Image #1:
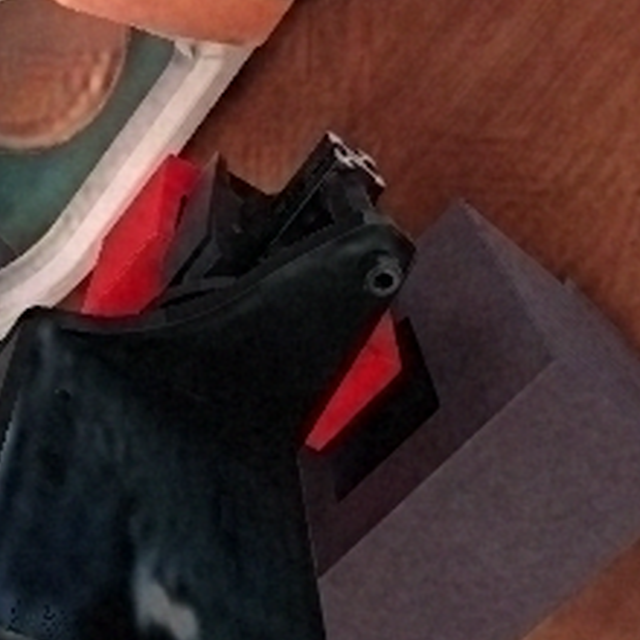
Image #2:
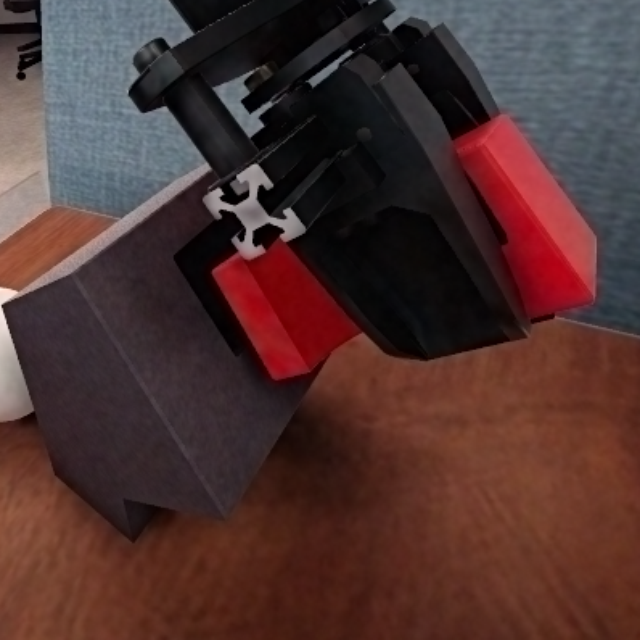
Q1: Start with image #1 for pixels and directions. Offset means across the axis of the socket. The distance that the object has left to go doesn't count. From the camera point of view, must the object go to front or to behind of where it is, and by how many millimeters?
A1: To front, 7.0 mm
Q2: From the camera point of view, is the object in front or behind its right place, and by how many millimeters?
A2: Behind, 7.0 mm
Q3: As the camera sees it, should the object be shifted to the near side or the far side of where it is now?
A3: the near side
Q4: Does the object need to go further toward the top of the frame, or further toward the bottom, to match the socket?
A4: Further toward the bottom
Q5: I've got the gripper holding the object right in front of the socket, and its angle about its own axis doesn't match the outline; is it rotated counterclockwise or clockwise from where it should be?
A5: It's rotated 8° clockwise from where it should be.
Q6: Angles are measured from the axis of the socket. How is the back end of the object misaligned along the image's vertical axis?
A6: Tilted down
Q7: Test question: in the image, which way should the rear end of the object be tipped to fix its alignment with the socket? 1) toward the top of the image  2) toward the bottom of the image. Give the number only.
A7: 1
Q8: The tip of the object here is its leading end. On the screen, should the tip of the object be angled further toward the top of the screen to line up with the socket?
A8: No
